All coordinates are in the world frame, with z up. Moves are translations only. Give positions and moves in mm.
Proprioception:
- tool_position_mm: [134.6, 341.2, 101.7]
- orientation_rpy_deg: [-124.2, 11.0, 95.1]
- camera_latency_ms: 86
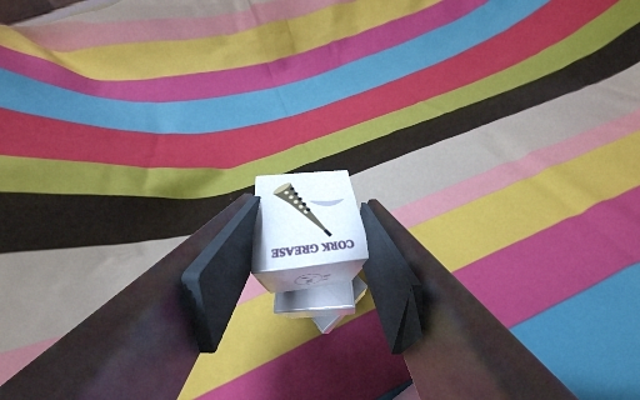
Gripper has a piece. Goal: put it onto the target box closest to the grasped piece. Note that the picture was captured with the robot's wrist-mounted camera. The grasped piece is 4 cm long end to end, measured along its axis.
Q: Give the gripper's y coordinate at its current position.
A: 341.2 mm
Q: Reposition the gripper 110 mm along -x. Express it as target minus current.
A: [-110.0, 0.0, 0.0]
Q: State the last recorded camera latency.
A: 86 ms
